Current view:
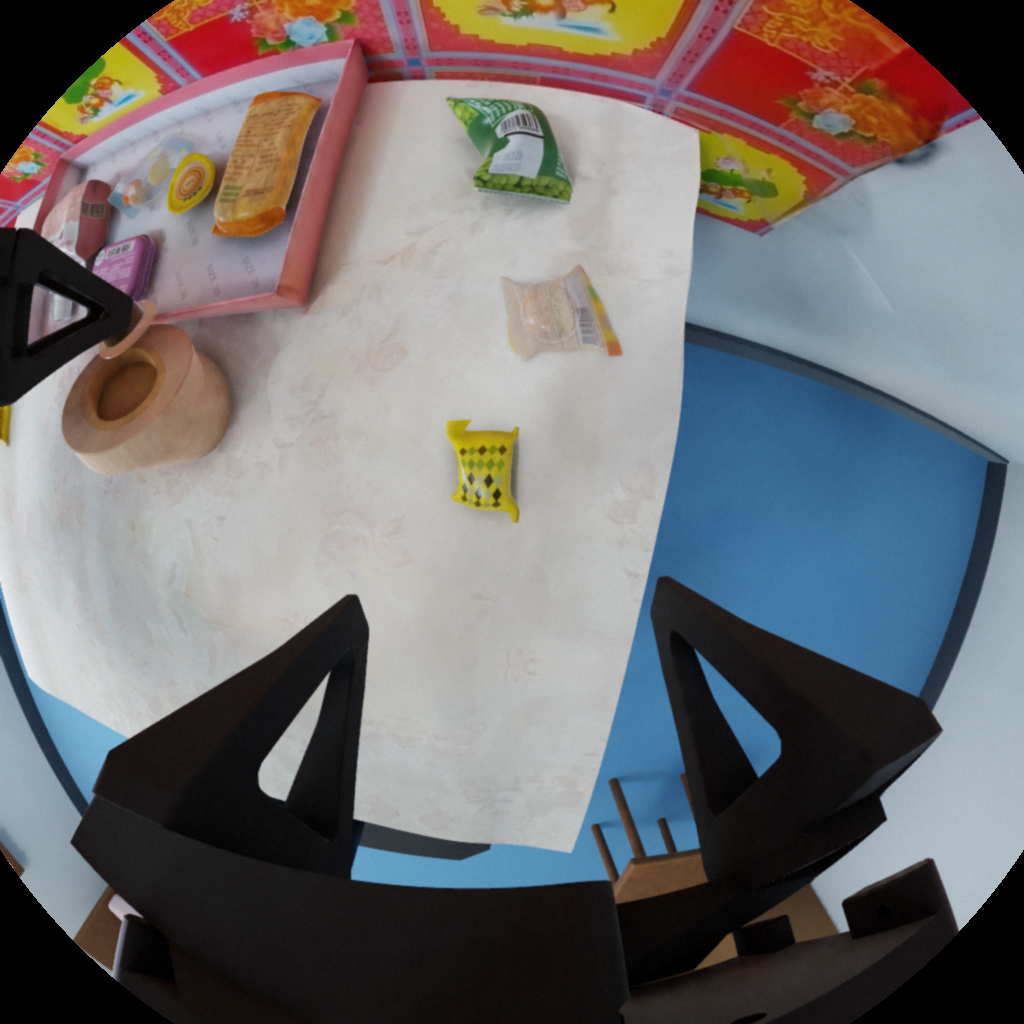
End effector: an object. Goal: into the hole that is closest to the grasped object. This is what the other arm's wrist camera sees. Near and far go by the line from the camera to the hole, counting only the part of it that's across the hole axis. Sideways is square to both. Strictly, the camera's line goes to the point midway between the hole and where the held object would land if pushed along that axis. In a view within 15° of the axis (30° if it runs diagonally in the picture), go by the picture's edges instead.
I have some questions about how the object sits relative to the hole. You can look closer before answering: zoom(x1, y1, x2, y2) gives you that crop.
zoom(0, 250, 240, 490)
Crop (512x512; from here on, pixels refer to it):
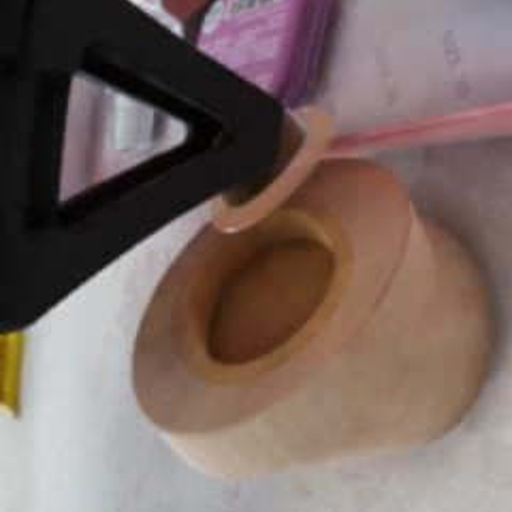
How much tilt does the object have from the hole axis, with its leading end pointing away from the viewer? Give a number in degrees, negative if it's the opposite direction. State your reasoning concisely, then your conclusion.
If it were straight, the object would be seen about 61° from end-on
It's seen about 70° from end-on
Its back end leans 70 - 61 = 9° away from the viewer, so its leading end points toward the viewer
Answer: -9
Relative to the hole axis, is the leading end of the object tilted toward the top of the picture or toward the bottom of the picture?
Up
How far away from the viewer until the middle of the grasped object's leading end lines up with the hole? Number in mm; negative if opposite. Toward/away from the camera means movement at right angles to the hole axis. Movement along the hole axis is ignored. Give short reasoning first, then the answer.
Leading end at [273, 165], hole at [260, 280]
Gap along the axis ≈ 10.4 mm
Pushed straight in, it lands at [288, 195]
Its miss has a component of 49.5 px away from the viewer
Scale that way ≈ 2.06 px/mm
Offset = 49.5 / 2.06 = 24.0 mm
Answer: -24.0
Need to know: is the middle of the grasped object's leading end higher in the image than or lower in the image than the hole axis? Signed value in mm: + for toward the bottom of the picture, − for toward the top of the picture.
-16.8
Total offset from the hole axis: 29.3 mm
